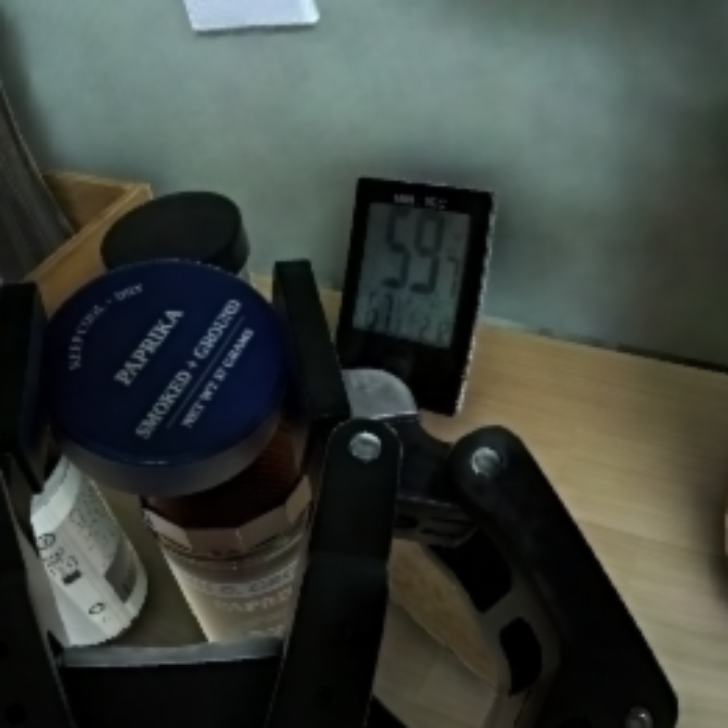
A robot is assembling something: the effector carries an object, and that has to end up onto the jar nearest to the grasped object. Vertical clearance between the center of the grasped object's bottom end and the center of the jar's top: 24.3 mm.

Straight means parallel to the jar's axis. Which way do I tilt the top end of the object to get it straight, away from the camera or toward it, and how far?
Away from the camera, 14 degrees

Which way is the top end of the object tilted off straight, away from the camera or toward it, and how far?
Toward the camera, 14 degrees

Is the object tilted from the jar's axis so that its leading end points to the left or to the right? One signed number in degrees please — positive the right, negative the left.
-9

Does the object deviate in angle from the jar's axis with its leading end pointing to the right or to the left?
left

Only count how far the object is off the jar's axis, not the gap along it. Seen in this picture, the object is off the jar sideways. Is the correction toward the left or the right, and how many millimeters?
Toward the right, 7.0 mm

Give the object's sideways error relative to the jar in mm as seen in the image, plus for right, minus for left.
-7.0 mm
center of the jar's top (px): x=221, y=450
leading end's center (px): x=163, y=388
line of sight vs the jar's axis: 40°
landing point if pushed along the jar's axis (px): x=191, y=457
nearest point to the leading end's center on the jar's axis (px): x=197, y=379
